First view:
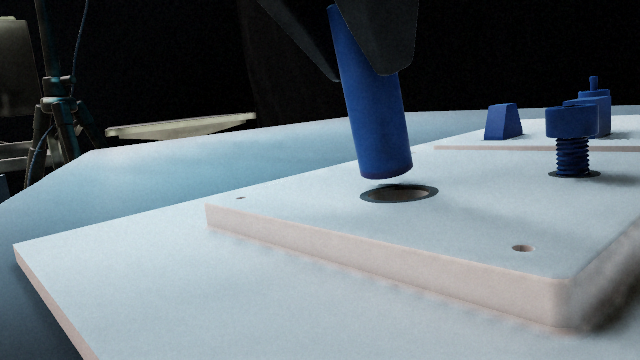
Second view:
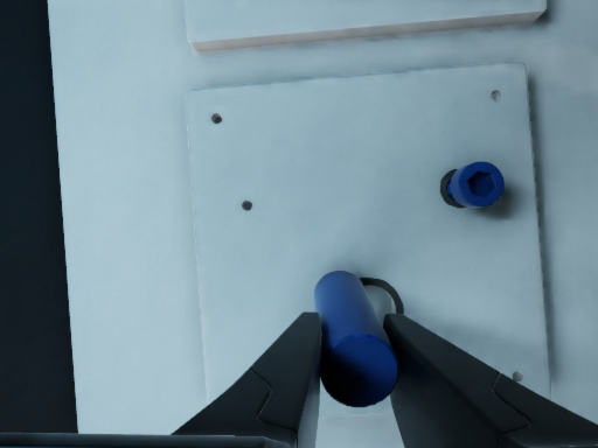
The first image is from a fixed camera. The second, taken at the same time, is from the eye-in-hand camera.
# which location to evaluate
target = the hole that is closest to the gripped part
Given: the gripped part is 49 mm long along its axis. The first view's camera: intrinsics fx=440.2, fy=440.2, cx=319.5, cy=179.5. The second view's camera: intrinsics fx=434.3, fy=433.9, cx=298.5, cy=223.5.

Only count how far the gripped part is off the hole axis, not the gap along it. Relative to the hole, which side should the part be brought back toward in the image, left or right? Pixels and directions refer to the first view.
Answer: Right
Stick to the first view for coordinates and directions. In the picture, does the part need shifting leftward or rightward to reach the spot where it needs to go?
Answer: It needs shifting rightward.
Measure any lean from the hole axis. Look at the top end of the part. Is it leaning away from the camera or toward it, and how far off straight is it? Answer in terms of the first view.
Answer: Toward the camera, 7 degrees
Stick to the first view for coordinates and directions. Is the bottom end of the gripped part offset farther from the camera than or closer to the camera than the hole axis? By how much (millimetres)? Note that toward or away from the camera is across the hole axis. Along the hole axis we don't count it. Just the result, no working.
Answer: farther, 11.3 mm
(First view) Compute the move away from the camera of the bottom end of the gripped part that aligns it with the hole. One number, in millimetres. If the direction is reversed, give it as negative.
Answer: -11.3
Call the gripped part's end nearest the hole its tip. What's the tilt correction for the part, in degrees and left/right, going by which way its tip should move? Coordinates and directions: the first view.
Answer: 5° left
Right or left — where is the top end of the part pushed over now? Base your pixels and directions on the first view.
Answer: It is pushed over to the left.
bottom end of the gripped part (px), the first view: [386, 171]
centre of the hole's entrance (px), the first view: [398, 193]
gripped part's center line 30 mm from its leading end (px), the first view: [368, 71]
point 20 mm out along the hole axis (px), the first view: [392, 121]
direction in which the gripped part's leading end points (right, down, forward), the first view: [0.22, 0.93, 0.29]
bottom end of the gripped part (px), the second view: [339, 294]
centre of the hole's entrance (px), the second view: [369, 311]
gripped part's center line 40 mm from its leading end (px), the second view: [355, 351]
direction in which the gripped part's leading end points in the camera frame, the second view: [0.01, -0.15, 0.99]
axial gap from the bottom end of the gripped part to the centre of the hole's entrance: 4.6 mm
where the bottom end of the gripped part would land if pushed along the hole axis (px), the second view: [338, 292]
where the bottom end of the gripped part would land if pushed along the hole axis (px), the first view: [388, 185]
